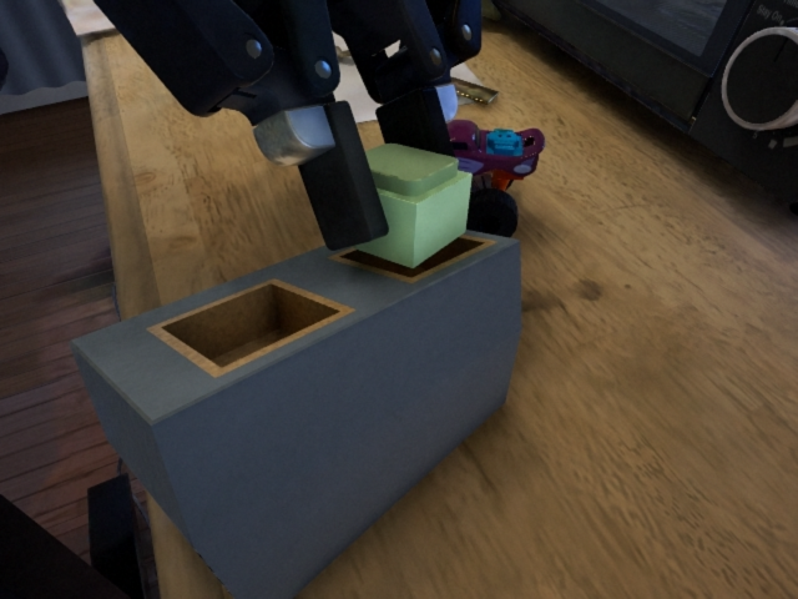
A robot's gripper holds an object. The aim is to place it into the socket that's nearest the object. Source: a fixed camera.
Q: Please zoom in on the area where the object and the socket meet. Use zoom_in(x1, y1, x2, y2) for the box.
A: zoom_in(270, 120, 560, 410)
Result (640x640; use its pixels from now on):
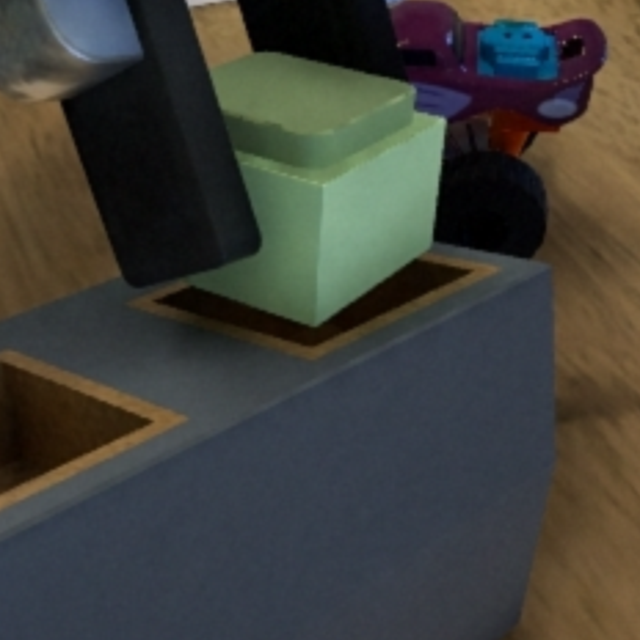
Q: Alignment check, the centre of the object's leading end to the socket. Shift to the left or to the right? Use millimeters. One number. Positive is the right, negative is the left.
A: 4.0
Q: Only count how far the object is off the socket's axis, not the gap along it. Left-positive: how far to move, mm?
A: -4.0 mm
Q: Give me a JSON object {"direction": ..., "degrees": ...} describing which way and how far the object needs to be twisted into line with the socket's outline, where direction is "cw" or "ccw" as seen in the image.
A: {"direction": "cw", "degrees": 12}
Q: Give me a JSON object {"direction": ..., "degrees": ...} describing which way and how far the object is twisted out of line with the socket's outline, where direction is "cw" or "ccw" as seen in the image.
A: {"direction": "ccw", "degrees": 12}
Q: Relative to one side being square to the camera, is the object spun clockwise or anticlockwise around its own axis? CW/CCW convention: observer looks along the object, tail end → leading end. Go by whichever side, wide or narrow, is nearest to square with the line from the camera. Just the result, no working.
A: Clockwise
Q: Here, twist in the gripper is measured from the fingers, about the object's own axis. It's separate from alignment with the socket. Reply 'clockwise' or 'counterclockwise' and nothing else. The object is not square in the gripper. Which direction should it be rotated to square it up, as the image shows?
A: clockwise
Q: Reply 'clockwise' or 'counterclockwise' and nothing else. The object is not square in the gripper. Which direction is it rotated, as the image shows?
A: counterclockwise
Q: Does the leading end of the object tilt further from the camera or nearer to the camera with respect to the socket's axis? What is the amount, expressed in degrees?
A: Further, 7°
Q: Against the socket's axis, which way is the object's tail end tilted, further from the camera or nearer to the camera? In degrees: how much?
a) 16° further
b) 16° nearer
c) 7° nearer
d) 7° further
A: c
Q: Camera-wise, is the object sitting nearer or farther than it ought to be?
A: farther
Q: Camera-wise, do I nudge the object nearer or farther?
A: nearer
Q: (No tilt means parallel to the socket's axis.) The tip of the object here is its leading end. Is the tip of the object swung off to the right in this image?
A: No.
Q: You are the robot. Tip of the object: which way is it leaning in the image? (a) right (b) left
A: b
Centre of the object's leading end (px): (280, 254)
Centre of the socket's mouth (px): (312, 286)
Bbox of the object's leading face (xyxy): [120, 194, 432, 328]
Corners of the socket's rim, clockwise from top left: (150, 301), (312, 237), (475, 270), (311, 348)
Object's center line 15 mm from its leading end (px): (285, 152)
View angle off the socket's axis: 71°
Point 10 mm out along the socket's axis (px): (305, 217)
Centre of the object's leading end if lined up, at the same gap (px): (309, 257)
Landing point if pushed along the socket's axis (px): (283, 283)
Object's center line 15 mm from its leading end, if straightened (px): (268, 149)
